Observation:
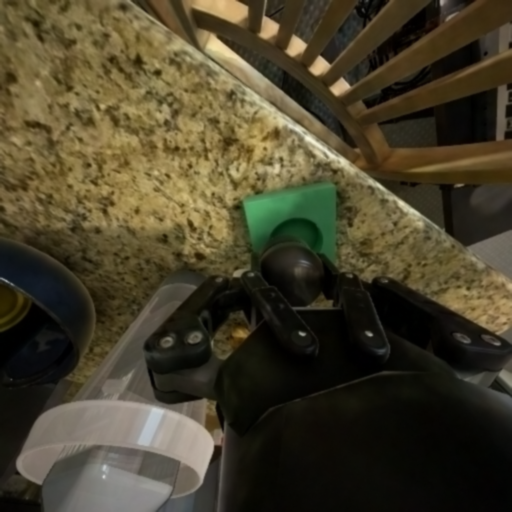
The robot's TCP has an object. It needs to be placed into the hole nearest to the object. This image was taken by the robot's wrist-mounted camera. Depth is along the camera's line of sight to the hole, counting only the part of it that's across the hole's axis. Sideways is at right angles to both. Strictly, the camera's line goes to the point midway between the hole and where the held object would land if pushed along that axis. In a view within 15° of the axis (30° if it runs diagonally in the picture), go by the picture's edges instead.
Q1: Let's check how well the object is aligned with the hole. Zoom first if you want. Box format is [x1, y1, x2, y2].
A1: [200, 170, 350, 320]
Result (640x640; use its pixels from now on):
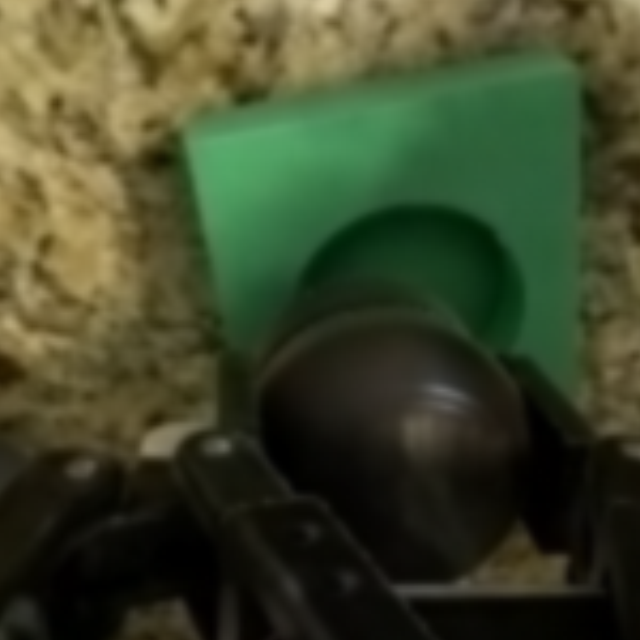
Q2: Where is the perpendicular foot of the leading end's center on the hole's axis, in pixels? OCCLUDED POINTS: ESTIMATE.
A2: x=425, y=362
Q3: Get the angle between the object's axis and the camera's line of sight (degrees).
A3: 31°
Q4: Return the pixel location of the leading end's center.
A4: x=360, y=380
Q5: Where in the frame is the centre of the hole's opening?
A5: x=406, y=317
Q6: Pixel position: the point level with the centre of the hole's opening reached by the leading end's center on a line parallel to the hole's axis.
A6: x=347, y=334
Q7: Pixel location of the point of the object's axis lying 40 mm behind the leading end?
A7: x=396, y=498
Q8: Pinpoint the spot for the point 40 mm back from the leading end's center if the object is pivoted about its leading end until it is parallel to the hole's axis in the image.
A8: x=393, y=501
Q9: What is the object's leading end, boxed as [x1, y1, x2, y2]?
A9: [247, 274, 473, 473]
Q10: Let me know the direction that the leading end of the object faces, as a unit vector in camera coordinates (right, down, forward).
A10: [-0.03, -0.48, 0.88]
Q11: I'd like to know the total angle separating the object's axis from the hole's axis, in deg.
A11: 1°
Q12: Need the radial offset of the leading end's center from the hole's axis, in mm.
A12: 13.8 mm
